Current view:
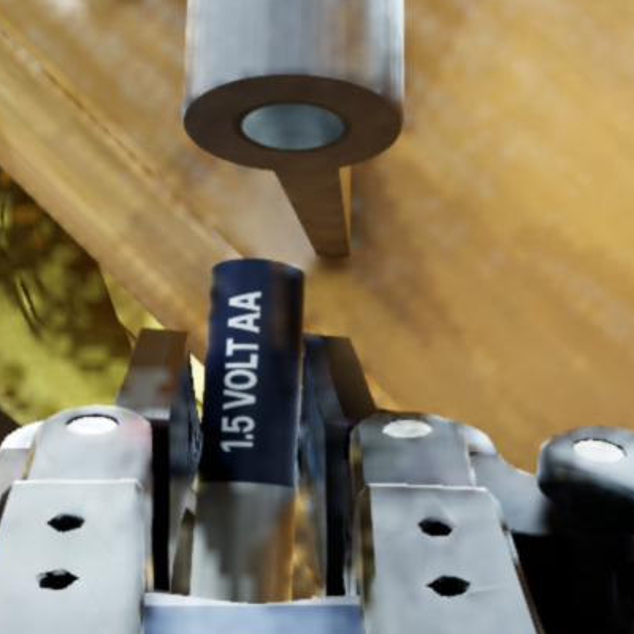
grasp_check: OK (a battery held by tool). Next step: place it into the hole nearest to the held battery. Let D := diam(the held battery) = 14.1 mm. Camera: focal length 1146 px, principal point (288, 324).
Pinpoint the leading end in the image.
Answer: (258, 270)

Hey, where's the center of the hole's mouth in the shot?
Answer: (292, 127)

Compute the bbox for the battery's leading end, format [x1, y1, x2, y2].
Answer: [211, 255, 305, 282]

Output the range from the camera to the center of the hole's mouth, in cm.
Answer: 17.7 cm

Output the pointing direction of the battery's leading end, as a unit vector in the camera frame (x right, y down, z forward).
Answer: [0.05, -0.97, 0.23]

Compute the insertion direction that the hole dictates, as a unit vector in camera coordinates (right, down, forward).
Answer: [0.02, -0.96, 0.28]

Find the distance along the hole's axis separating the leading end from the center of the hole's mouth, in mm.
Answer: 22.0 mm

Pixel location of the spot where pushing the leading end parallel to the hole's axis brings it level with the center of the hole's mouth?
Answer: (262, 135)

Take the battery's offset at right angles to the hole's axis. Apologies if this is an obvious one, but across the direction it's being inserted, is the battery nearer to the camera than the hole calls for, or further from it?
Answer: further

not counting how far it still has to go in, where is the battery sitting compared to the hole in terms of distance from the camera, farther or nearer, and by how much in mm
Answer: farther, 2.8 mm

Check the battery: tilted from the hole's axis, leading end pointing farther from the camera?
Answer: No

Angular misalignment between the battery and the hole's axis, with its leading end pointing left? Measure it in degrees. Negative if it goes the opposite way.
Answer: -1

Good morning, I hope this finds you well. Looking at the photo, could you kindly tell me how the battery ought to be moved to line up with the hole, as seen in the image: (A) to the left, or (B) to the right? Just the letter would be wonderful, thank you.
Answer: B

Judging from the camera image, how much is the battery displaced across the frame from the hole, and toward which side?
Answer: 4.6 mm toward the left
